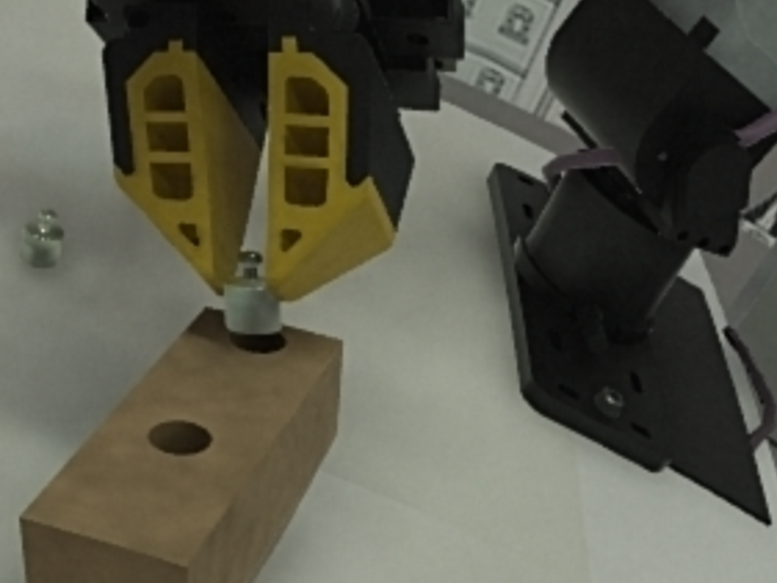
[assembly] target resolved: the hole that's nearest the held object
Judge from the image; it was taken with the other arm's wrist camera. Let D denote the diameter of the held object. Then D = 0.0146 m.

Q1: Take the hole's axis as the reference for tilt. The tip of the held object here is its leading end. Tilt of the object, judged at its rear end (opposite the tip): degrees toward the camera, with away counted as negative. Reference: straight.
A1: -14°
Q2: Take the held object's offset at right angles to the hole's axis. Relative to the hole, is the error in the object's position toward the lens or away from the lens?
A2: Toward the lens
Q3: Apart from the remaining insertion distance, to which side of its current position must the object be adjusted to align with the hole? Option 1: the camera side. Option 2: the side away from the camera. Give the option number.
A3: 2
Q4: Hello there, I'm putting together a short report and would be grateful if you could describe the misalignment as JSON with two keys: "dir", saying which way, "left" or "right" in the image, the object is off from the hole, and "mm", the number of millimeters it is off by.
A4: {"dir": "left", "mm": 1}
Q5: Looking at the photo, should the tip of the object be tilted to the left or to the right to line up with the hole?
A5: To the left.
